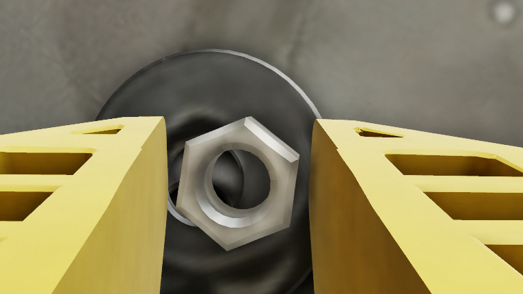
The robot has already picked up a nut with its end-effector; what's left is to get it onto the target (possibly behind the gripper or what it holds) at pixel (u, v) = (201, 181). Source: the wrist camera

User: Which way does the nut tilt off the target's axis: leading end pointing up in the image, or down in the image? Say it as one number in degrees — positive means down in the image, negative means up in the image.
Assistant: -6

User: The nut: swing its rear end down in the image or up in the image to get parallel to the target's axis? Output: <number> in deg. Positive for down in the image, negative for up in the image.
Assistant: -6

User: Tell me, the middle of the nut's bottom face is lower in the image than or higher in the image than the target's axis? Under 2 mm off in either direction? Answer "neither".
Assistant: neither

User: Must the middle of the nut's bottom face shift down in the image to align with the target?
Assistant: Yes

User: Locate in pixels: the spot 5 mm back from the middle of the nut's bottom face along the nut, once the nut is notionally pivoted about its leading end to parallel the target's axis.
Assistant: [234, 178]

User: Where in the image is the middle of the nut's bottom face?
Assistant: [242, 177]

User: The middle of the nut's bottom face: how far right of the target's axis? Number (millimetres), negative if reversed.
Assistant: +9

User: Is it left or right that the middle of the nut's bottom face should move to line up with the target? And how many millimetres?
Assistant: Left, 9 mm

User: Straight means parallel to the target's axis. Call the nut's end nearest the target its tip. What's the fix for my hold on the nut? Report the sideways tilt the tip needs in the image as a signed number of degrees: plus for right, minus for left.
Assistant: 6°

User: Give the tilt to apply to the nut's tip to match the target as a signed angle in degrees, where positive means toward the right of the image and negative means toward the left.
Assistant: +6°

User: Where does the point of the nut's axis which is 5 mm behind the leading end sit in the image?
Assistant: [238, 181]

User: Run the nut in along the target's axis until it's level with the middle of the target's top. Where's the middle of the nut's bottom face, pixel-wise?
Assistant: [255, 176]
